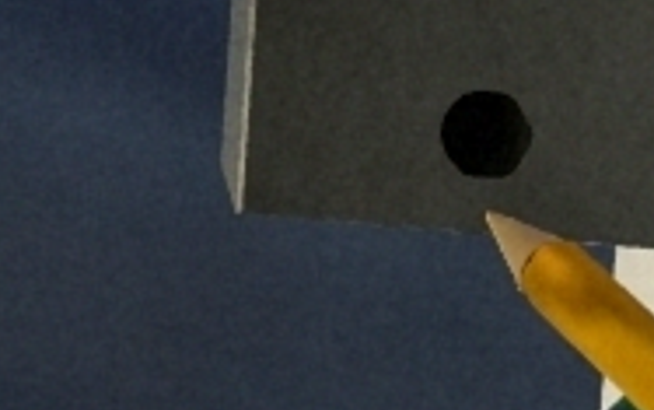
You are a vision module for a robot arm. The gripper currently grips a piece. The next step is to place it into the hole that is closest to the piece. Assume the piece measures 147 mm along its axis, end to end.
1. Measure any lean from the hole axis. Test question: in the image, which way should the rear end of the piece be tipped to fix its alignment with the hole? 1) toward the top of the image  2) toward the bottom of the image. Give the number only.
1

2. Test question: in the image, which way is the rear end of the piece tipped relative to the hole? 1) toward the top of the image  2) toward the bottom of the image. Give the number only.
2

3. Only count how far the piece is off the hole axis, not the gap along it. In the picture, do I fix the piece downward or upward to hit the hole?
Fix it upward in the picture.

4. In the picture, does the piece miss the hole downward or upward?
It misses downward in the picture.

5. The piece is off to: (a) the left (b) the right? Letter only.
a

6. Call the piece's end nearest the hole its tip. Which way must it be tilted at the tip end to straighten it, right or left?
right

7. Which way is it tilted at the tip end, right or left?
left

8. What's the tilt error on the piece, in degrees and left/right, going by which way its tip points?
15.1° left
